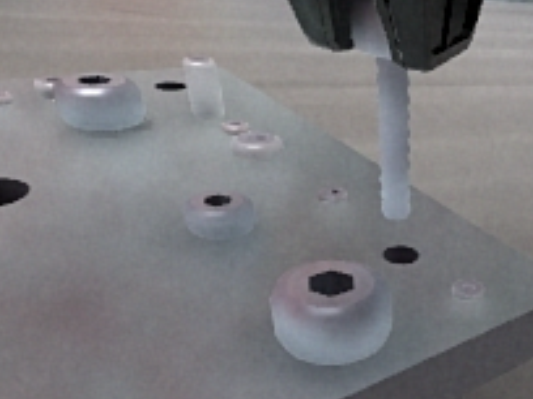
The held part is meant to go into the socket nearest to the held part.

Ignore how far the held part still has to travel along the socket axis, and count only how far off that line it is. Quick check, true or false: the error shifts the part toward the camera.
True
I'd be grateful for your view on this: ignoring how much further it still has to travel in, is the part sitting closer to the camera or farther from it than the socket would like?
closer
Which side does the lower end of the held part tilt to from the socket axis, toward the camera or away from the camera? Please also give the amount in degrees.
Toward, 1 degree
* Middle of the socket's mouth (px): [401, 254]
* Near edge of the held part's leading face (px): [396, 221]
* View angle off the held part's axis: 64 degrees
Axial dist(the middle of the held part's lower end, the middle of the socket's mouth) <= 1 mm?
No
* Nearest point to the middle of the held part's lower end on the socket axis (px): [401, 207]
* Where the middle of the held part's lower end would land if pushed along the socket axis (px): [396, 262]
